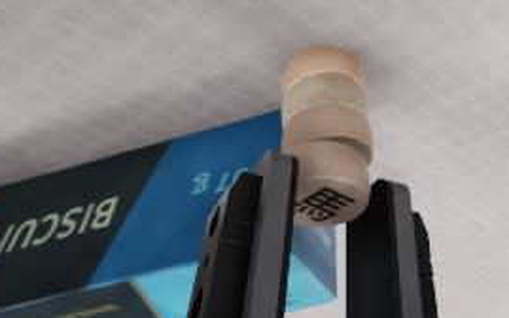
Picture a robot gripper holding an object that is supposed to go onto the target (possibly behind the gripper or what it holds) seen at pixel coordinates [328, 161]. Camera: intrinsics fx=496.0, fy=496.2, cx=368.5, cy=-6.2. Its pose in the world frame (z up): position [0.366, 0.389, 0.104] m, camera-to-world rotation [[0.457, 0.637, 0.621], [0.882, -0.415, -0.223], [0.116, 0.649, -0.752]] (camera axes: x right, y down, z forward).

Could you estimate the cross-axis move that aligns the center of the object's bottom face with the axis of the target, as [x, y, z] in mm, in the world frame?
[2.5, 1.1, 0.0]

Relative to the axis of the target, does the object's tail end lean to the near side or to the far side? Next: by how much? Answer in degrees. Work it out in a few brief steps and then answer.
If it were straight, the object would be seen about 60° from end-on
It's seen about 58° from end-on
Its tail end leans 60 - 58 = 2° to the near side, so its leading end points to the far side
=> 2° to the near side

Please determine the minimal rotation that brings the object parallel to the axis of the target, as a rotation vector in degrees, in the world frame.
[-2, 3, 0]

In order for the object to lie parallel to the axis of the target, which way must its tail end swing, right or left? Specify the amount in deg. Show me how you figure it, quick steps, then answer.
Leading end at (321, 166)
10 mm back along its center line: (320, 202)
If it were straight, that would be at (322, 203)
The difference has a component of 2.4 px left
At about 4.06 px/mm, that's 2.4 / 4.06 = 0.6 mm
Its tail end leans asin(0.6 / 10) = 3° that way, so its leading end points right
=> 3° right

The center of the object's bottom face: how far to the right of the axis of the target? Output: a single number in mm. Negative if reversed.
-2.2

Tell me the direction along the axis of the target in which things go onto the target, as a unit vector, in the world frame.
[0.00, 0.00, -1.00]

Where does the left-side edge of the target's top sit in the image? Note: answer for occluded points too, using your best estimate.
(282, 165)

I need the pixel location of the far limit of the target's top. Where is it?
(330, 184)

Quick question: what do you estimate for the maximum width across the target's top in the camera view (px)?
91

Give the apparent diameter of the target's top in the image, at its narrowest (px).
49

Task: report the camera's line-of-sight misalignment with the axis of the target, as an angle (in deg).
59

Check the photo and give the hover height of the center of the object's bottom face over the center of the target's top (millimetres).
2.2

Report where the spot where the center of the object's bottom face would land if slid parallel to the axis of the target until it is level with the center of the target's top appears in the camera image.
(320, 159)
